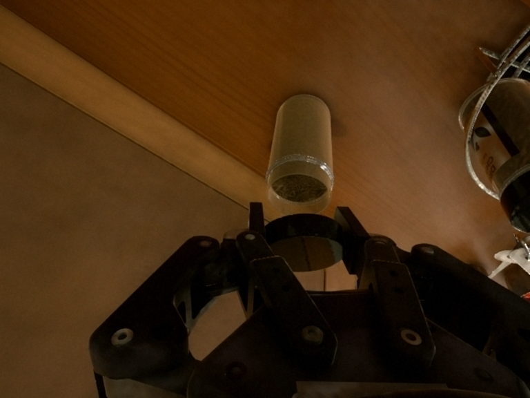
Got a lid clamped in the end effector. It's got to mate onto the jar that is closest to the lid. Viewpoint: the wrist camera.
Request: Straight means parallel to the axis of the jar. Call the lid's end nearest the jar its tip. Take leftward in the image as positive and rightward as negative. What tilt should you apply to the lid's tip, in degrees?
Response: -7°
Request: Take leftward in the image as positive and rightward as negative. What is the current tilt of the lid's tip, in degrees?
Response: 7°
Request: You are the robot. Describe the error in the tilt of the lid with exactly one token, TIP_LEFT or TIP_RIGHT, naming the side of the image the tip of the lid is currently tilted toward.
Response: TIP_LEFT
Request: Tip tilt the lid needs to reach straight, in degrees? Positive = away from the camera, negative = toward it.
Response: +7°
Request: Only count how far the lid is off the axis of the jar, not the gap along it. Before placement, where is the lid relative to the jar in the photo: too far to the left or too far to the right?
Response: It's too far to the right.
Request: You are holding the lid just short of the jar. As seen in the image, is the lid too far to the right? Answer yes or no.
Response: Yes
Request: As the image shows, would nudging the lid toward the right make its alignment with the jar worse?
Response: Yes
